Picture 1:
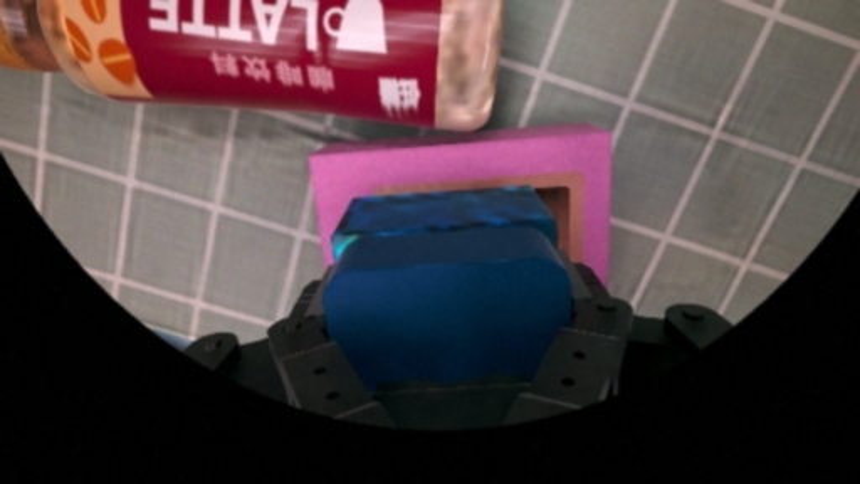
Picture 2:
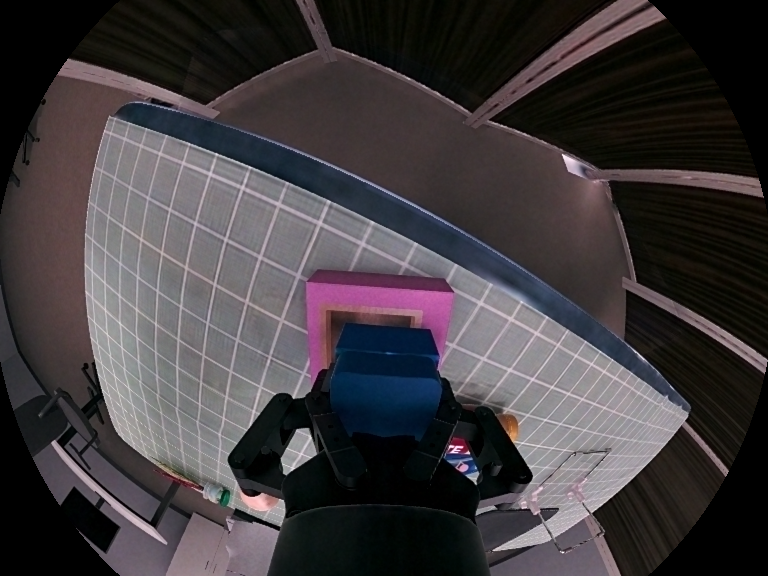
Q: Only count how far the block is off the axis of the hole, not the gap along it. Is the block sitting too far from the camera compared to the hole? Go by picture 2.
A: Yes
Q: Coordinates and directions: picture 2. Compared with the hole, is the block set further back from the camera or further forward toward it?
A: Further back
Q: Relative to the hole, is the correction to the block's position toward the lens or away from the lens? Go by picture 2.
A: Toward the lens
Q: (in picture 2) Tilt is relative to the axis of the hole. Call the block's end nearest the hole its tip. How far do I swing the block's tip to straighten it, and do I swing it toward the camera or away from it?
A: 2.8°, toward the camera
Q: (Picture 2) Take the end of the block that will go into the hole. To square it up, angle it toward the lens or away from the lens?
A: Toward the lens
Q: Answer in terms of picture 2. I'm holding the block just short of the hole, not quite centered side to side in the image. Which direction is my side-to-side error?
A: Rightward.
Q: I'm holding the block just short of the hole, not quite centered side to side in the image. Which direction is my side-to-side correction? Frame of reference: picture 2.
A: Leftward.
